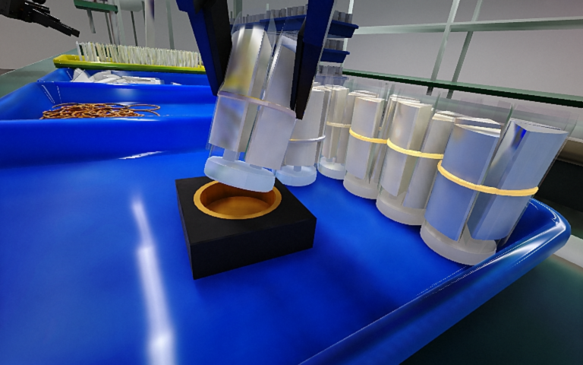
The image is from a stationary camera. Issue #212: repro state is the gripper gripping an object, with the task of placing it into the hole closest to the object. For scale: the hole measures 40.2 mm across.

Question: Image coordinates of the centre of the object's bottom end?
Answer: (238, 182)
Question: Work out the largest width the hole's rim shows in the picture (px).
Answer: 76
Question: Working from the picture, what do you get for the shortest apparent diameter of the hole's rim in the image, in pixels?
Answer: 36
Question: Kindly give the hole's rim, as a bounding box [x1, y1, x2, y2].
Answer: [200, 179, 275, 215]
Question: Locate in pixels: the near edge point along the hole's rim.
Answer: (239, 215)
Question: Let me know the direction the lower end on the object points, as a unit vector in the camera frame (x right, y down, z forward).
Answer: [-0.28, 0.96, 0.10]
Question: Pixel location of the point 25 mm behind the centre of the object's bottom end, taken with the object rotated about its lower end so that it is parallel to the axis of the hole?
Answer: (238, 136)
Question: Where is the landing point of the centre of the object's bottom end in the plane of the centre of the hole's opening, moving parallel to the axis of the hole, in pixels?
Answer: (238, 195)
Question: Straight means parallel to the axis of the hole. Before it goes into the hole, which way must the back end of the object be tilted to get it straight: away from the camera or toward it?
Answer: The back end must be tilted 17.0° toward the camera.
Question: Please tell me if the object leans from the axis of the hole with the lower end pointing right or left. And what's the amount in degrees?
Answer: 14.7 deg left
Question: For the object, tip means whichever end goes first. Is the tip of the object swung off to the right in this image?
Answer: No.
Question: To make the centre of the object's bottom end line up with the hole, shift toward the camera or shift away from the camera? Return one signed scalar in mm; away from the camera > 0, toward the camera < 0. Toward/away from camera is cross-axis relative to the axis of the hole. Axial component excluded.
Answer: -0.4
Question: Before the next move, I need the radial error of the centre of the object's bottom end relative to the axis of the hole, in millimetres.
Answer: 0.4
